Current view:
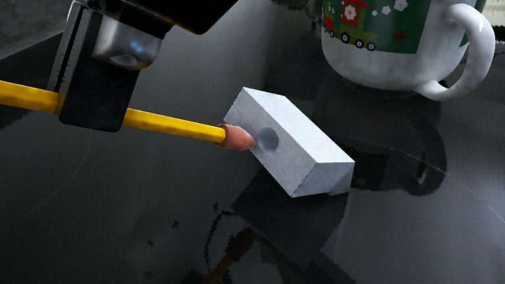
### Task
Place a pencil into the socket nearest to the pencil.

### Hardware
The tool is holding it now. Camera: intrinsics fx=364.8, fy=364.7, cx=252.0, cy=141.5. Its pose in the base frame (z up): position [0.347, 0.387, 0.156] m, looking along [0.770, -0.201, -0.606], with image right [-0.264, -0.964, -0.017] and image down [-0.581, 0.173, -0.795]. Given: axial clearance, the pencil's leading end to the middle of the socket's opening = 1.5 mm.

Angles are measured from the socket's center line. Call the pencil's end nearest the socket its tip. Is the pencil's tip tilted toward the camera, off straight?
Yes.
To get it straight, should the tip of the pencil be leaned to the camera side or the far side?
Lean it 2° to the far side.
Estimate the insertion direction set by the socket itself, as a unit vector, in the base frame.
[0.40, -0.77, -0.50]
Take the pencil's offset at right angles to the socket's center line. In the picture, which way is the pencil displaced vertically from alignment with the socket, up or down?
Down
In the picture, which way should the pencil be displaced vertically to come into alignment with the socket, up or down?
Up
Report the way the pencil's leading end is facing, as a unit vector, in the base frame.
[0.32, -0.76, -0.56]
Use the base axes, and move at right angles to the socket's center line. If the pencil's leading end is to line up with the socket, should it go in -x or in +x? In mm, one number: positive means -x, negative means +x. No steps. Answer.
7.0
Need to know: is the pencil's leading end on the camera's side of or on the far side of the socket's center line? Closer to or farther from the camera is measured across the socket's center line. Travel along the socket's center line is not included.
Far side
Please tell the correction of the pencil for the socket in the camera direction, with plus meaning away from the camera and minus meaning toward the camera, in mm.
-10.5 mm
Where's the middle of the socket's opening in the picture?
(267, 139)
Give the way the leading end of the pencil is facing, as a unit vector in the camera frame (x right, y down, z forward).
[0.66, 0.13, 0.74]
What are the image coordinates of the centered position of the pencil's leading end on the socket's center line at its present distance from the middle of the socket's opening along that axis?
(266, 139)
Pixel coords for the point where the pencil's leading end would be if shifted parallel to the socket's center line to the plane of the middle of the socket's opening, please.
(252, 141)
